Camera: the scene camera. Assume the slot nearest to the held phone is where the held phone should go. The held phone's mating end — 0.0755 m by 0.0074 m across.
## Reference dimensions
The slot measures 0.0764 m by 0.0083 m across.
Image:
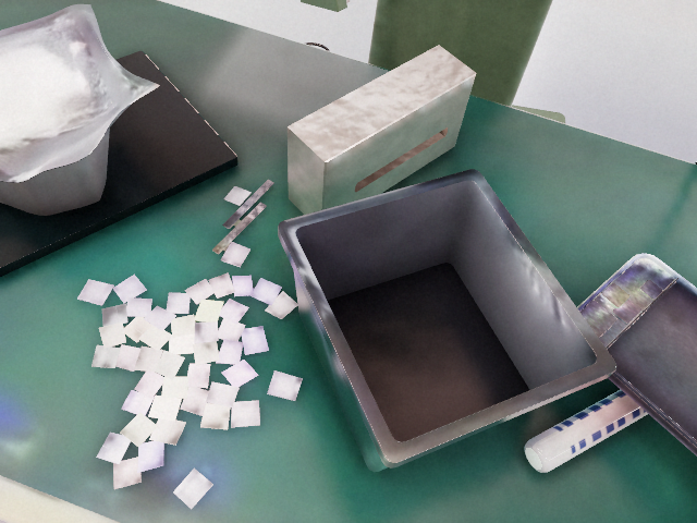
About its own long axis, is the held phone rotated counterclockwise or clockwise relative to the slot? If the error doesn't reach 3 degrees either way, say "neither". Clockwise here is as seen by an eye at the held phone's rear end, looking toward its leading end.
neither
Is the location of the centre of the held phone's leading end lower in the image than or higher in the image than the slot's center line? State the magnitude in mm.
17 mm higher
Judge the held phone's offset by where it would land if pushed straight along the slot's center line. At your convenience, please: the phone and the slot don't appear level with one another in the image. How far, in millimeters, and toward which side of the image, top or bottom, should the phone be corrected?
Toward the bottom, 17 mm
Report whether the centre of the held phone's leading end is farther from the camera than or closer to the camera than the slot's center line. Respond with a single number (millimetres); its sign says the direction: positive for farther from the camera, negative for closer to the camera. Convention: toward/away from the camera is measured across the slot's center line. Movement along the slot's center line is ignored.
5
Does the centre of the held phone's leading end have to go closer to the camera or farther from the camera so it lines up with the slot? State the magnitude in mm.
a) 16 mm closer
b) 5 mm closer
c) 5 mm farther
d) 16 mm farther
b
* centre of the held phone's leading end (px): (600, 287)
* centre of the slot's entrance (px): (403, 158)
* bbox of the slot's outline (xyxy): [354, 126, 448, 193]
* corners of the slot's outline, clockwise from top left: (355, 184), (448, 126), (446, 136), (354, 193)
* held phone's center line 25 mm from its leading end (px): (639, 319)
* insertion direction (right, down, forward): [-0.65, -0.66, 0.38]
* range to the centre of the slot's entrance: 39.5 cm
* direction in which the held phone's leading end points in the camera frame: [-0.66, -0.64, 0.39]
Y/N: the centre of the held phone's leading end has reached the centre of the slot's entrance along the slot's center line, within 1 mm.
no
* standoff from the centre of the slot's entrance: 132 mm
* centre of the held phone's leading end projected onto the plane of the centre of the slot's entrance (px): (424, 139)
